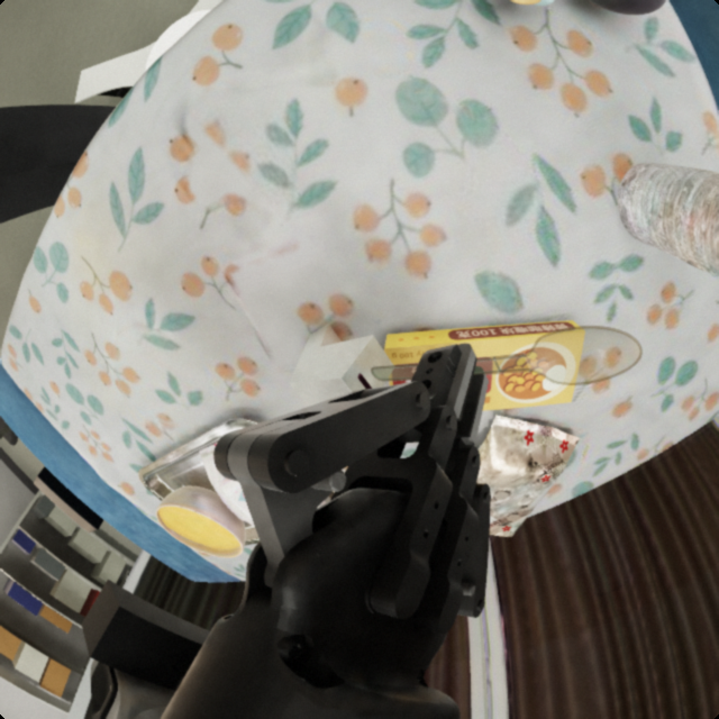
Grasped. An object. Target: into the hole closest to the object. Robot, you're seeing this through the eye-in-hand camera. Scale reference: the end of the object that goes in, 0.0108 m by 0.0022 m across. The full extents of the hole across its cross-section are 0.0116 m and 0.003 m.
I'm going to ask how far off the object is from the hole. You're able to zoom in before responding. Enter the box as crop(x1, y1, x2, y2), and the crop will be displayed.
crop(330, 320, 450, 440)
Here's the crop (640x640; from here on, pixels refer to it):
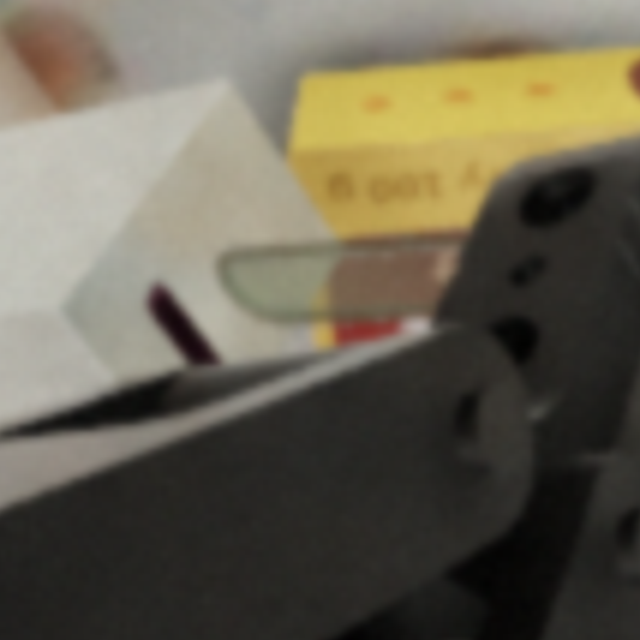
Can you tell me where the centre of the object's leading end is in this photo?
[226, 289]
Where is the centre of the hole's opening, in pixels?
[189, 340]
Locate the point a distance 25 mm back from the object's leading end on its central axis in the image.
[417, 273]
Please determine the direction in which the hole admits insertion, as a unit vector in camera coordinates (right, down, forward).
[-0.67, 0.11, 0.73]
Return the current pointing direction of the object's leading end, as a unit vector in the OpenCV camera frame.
[-0.68, 0.09, 0.72]
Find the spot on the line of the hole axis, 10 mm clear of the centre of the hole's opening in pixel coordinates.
[260, 334]
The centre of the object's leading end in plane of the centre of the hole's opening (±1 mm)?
yes
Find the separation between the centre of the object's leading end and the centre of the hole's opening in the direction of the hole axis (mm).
0.2 mm
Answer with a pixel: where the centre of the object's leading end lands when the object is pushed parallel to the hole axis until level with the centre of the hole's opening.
[225, 289]
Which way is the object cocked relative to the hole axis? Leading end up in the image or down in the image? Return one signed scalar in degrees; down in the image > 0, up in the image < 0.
-1
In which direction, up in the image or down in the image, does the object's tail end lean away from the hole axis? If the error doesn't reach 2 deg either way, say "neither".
neither
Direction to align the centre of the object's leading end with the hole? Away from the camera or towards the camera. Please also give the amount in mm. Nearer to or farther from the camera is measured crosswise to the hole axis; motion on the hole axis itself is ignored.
towards, 5.8 mm
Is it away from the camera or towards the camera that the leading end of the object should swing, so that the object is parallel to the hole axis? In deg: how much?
away, 1 deg
